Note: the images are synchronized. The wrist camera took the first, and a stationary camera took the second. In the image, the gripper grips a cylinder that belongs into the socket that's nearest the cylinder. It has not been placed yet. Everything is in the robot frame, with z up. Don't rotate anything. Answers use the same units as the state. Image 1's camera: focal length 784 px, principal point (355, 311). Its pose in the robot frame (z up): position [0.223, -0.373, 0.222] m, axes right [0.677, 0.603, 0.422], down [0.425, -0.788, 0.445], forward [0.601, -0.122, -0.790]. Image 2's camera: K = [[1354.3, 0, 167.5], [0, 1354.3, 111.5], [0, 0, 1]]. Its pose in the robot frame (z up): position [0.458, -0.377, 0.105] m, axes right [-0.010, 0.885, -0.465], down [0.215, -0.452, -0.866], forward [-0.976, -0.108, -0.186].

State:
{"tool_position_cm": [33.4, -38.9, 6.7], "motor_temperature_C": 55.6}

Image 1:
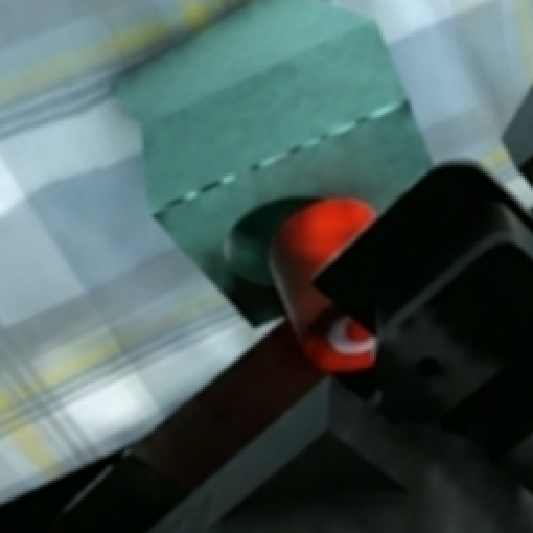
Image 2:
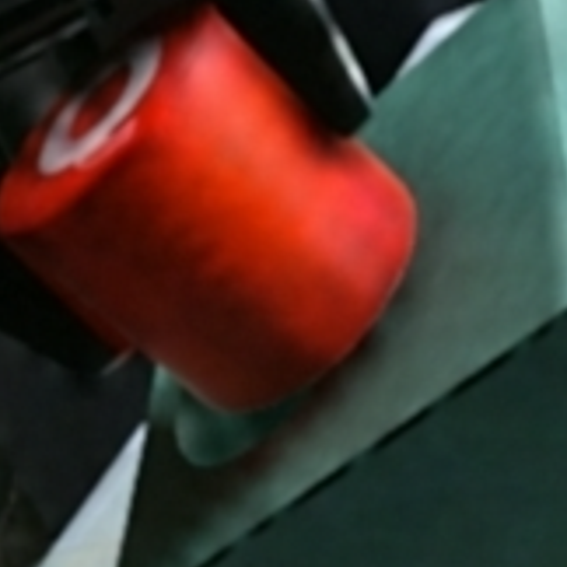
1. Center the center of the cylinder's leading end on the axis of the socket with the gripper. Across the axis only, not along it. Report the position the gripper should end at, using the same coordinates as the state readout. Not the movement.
[32.8, -39.5, 6.5]
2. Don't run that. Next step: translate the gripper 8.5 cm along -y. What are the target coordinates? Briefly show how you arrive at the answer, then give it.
Now at [33.4, -38.9, 6.7]
Move by [0.0, -8.5, 0.0]
x: 33.4 + 0.0 = 33.4
y: -38.9 - 8.5 = -47.4
z: 6.7 + 0.0 = 6.7
Final answer: [33.4, -47.4, 6.7]
